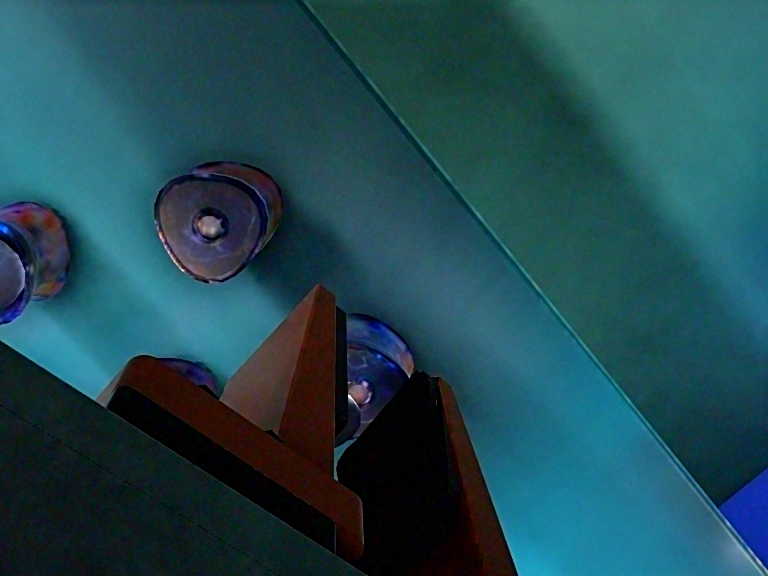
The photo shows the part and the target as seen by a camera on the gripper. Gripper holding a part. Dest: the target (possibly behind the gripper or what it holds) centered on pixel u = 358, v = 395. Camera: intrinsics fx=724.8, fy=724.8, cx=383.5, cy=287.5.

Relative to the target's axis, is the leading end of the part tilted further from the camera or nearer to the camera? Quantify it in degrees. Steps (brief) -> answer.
If it were straight, the part would be seen about 27° from end-on
It's seen about 45° from end-on
Its rear end leans 45 - 27 = 18° further from the camera, so its leading end points nearer to the camera
=> 18 deg nearer
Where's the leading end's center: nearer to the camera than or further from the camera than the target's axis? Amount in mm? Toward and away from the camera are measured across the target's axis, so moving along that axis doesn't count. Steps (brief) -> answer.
Leading end at (310, 413), target at (358, 395)
Gap along the axis ≈ 13.7 mm
Pushed straight on, it lands at (317, 385)
Its miss has a component of 2.3 px nearer to the camera
Scale that way ≈ 4.22 px/mm
Offset = 2.3 / 4.22 = 0.5 mm
=> 0.5 mm nearer
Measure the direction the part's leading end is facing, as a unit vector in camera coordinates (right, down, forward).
[0.12, -0.55, 0.83]
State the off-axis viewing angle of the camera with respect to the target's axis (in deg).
25
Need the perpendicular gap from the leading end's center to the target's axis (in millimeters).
9.2
